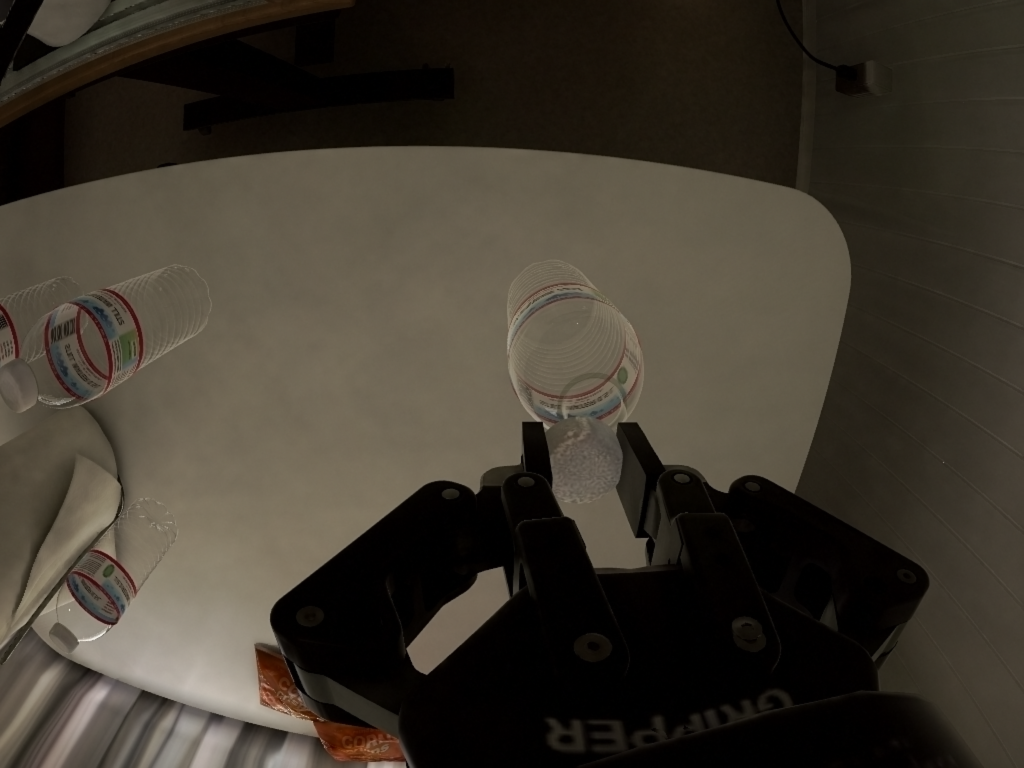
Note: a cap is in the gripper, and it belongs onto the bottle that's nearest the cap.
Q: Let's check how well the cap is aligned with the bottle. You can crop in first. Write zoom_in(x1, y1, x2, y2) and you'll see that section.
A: zoom_in(430, 310, 620, 500)
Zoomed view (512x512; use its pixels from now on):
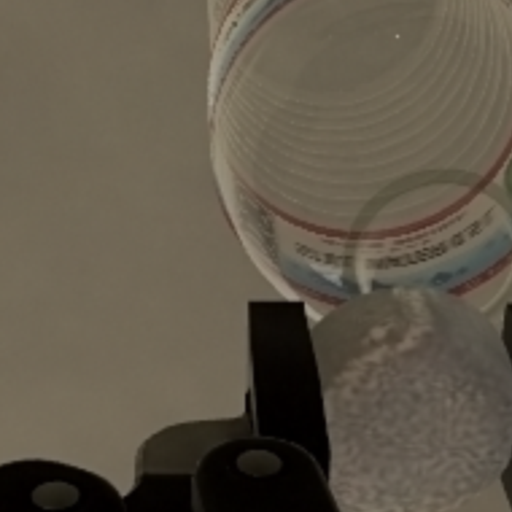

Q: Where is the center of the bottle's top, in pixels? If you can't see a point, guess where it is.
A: (451, 293)

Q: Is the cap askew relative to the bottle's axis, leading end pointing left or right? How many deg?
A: 0 degrees

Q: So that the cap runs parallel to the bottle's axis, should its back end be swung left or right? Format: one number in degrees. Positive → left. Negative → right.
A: 0

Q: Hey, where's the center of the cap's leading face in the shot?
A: (398, 384)

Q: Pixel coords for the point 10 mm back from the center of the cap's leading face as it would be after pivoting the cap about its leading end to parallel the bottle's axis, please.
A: (409, 426)

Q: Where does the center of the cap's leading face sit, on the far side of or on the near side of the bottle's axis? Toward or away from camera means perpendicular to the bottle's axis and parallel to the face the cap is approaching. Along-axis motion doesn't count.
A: far side

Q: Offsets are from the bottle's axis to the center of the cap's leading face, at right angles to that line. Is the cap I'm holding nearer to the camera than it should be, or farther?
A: It's farther than it should be.

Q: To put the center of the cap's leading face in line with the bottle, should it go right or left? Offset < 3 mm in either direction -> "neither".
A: right

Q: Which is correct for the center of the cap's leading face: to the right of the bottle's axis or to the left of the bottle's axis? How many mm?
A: left, 10 mm

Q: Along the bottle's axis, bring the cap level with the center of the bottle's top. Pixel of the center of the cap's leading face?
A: (381, 323)
